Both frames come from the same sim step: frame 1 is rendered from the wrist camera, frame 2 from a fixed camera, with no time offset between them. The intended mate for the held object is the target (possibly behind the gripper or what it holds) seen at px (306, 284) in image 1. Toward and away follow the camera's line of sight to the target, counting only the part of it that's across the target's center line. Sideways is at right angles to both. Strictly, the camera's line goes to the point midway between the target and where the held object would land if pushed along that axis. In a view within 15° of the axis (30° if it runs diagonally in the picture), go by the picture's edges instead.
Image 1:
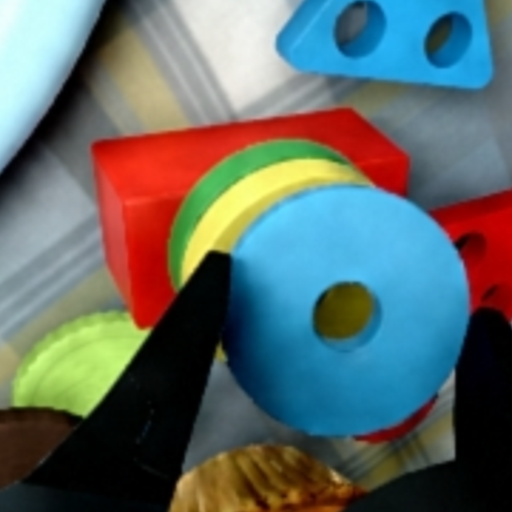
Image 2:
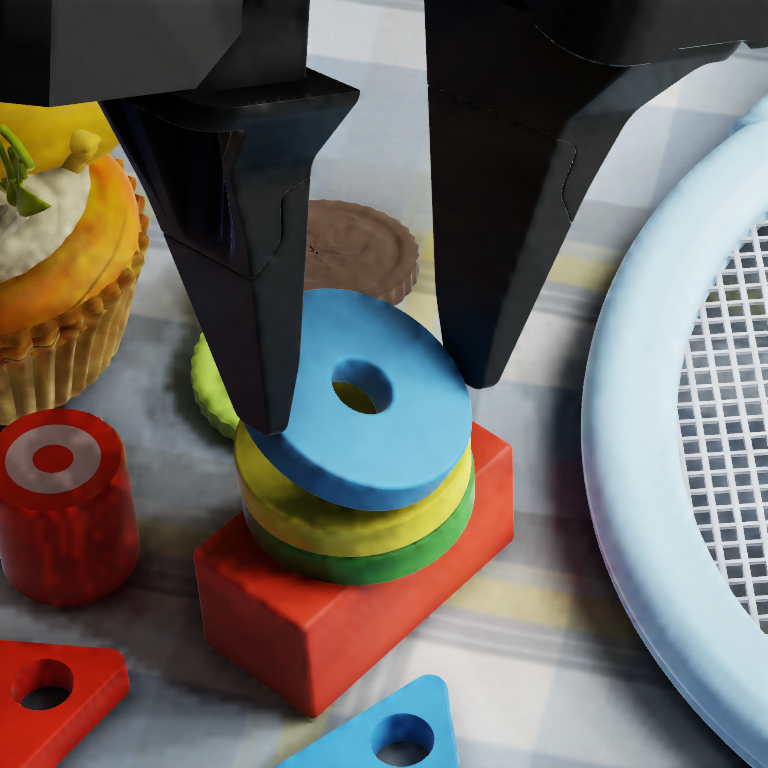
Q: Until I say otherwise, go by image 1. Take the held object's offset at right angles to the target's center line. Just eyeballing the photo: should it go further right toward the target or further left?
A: It should go further left.

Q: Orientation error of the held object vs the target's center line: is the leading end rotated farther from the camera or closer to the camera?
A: farther
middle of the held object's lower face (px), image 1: (339, 307)
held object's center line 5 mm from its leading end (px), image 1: (344, 313)
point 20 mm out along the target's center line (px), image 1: (352, 343)
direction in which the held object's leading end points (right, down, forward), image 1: [-0.16, -0.25, 0.96]
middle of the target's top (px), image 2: (351, 439)
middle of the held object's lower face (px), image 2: (345, 410)
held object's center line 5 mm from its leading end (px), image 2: (356, 394)
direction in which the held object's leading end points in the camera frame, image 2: [-0.40, 0.57, 0.72]
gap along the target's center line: 10 mm
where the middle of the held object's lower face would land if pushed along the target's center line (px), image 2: (348, 448)
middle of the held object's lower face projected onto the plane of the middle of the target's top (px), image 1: (316, 277)
